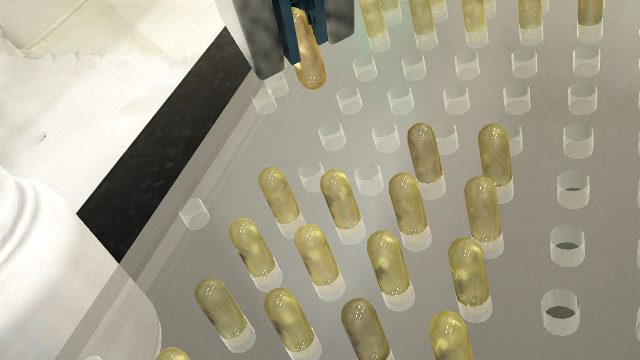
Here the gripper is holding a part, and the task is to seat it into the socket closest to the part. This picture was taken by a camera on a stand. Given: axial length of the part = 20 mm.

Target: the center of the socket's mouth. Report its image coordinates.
[366, 171]
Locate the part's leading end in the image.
[316, 86]
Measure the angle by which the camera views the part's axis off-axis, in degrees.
52 deg
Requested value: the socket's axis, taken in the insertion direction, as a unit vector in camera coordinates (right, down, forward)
[0.28, 0.70, 0.65]
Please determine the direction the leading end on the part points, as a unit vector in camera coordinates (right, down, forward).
[0.26, 0.64, 0.72]
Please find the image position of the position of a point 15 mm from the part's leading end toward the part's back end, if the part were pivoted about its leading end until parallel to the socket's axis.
[295, 25]
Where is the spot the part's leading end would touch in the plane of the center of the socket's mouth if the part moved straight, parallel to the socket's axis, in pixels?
[346, 173]
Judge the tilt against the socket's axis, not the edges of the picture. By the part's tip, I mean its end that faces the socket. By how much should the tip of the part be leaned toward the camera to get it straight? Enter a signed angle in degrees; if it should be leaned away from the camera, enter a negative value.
5°
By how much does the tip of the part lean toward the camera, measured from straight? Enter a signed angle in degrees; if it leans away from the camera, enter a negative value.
-5°
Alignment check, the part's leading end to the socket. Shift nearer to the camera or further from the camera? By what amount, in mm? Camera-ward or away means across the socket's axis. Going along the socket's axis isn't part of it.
Nearer, 2 mm
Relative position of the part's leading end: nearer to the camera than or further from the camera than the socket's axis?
Further
